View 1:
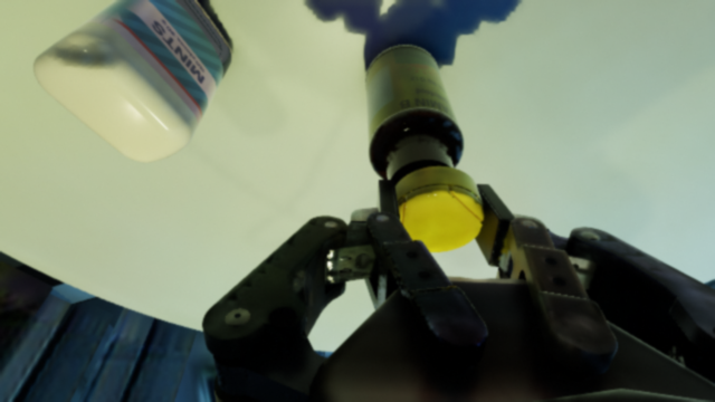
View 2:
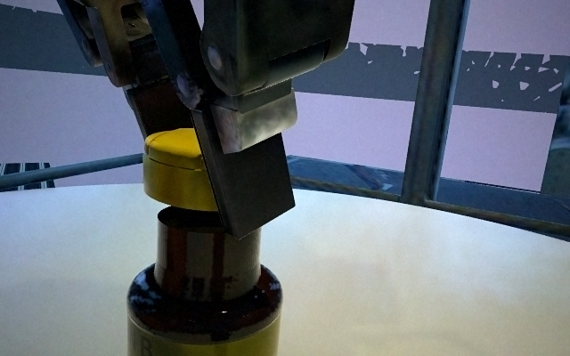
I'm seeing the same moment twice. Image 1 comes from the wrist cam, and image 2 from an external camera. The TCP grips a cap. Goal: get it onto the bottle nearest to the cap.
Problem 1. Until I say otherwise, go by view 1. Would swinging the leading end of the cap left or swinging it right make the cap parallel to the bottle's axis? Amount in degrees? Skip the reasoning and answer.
left, 3 deg
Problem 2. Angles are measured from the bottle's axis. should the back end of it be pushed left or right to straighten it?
right
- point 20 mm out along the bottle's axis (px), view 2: (214, 152)
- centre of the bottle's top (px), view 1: (422, 185)
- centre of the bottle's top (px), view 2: (211, 215)
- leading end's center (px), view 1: (433, 198)
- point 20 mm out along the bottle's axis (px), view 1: (428, 217)
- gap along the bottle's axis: 7.2 mm
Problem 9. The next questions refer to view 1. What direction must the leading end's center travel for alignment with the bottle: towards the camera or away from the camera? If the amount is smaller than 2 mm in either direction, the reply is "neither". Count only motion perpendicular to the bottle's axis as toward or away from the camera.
towards
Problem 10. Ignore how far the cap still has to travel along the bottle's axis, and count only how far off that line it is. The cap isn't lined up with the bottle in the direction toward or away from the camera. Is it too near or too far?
Too far
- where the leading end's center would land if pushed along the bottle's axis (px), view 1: (431, 187)
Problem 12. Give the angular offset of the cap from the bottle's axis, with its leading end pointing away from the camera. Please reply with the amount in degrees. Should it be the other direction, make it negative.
1
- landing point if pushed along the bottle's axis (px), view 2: (207, 211)
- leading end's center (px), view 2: (208, 189)
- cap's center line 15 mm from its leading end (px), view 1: (437, 223)
